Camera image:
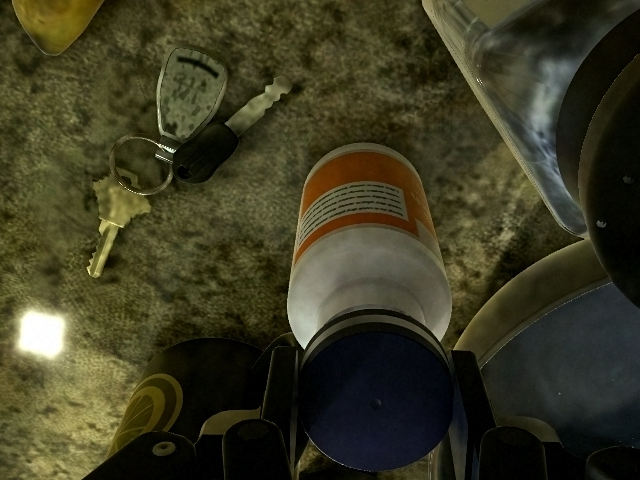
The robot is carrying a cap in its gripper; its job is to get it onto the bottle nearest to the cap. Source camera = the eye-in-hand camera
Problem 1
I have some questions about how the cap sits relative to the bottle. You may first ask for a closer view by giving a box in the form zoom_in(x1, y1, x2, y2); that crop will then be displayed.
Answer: zoom_in(240, 210, 490, 460)
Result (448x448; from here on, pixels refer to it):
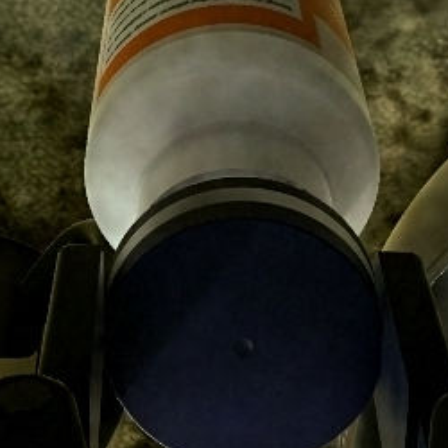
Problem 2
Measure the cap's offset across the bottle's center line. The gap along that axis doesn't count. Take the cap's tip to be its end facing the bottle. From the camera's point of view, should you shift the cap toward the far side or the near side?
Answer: The near side
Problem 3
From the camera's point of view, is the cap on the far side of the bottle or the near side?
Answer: The far side
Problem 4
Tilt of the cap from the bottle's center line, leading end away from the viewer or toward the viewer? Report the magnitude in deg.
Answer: Away, 11.8°
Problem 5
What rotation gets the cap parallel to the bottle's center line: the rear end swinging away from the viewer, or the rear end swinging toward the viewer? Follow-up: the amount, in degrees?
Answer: Away, 11.8°
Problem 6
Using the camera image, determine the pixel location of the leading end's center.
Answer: (239, 301)
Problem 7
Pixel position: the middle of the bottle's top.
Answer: (235, 254)
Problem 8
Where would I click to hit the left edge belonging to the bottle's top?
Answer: (131, 259)
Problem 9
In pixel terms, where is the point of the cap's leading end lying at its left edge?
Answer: (105, 307)
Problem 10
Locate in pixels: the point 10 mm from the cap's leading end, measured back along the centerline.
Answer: (242, 335)
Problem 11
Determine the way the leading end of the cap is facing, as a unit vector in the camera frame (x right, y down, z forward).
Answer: [0.04, -0.28, 0.96]
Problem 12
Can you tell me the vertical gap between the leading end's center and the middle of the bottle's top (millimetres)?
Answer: 8 mm
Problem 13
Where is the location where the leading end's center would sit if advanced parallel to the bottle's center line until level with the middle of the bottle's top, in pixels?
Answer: (237, 266)
